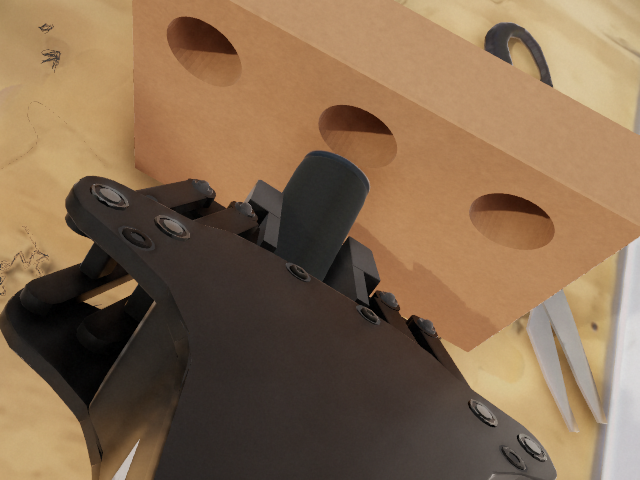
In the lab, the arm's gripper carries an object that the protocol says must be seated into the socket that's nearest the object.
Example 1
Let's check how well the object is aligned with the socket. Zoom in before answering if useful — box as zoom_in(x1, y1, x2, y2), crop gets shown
zoom_in(190, 60, 440, 310)
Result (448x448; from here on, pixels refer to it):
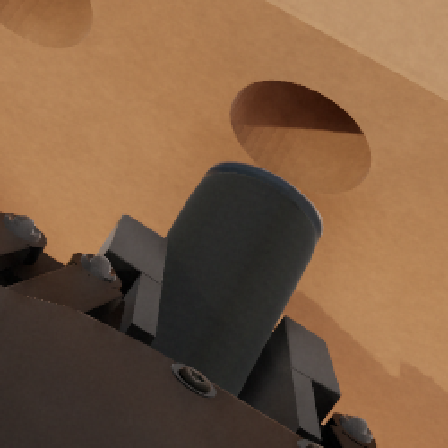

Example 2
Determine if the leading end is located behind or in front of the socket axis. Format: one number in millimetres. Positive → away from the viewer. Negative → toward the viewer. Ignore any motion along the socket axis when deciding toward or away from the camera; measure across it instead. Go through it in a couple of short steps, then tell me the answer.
Leading end at (264, 203), socket at (299, 139)
Gap along the axis ≈ 11.7 mm
Pushed straight in, it lands at (296, 148)
Its miss has a component of 9.4 px away from the viewer
Scale that way ≈ 4.02 px/mm
Offset = 9.4 / 4.02 = 2.3 mm
=> 2.3

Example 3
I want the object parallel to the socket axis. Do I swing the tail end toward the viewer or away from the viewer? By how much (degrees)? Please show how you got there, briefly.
Leading end at (264, 203)
20 mm back along its center line: (202, 312)
If it were straight, that would be at (205, 304)
The difference has a component of 9.1 px away from the viewer
At about 3.37 px/mm, that's 9.1 / 3.37 = 2.7 mm
Its tail end leans asin(2.7 / 20) = 8° that way, so its leading end points toward the viewer
=> 8° toward

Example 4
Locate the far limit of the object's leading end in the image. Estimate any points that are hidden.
(250, 227)

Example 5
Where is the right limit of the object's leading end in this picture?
(321, 235)

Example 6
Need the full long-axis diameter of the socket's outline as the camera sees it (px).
154

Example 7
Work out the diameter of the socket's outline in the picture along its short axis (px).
95

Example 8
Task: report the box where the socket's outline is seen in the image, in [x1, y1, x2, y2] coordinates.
[230, 80, 370, 193]

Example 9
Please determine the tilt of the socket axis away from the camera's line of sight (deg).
52

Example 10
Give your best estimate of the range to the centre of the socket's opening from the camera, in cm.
19.0 cm

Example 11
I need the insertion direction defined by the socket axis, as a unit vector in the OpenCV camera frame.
[0.43, -0.77, 0.48]
